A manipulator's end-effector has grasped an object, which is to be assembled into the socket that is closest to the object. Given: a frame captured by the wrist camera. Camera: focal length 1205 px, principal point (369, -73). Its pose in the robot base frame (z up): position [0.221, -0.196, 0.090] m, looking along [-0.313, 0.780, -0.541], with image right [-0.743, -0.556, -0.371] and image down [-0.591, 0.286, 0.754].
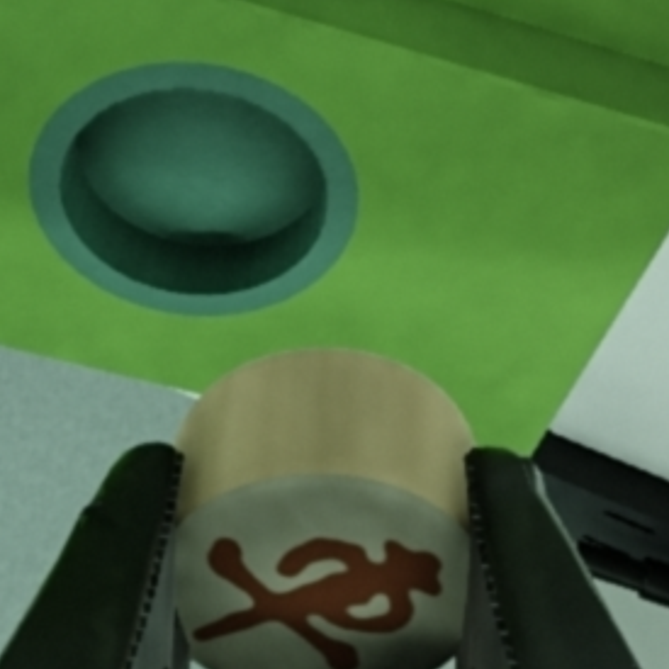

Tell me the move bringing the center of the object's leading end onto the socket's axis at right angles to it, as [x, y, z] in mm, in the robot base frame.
[12.3, 6.9, 4.4]

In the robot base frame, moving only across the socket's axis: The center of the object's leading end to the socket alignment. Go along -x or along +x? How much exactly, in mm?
+x, 12 mm

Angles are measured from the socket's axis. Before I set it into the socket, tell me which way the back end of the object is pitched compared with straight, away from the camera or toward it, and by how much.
Toward the camera by 4.1°

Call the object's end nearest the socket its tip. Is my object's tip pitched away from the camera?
Yes.

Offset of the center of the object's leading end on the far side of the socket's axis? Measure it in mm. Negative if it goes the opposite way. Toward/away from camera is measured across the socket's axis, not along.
0

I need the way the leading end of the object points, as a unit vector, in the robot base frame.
[-0.04, 0.59, -0.81]

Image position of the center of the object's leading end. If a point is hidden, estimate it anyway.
(325, 456)

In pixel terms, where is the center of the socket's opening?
(194, 197)

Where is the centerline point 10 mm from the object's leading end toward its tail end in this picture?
(321, 566)

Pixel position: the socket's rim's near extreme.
(203, 89)

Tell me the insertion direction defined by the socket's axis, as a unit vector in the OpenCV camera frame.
[0.01, -0.48, 0.88]

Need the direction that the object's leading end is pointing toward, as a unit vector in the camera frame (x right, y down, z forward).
[0.00, -0.42, 0.91]

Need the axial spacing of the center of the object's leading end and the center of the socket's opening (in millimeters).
29 mm

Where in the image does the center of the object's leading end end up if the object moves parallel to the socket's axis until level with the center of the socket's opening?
(337, 214)
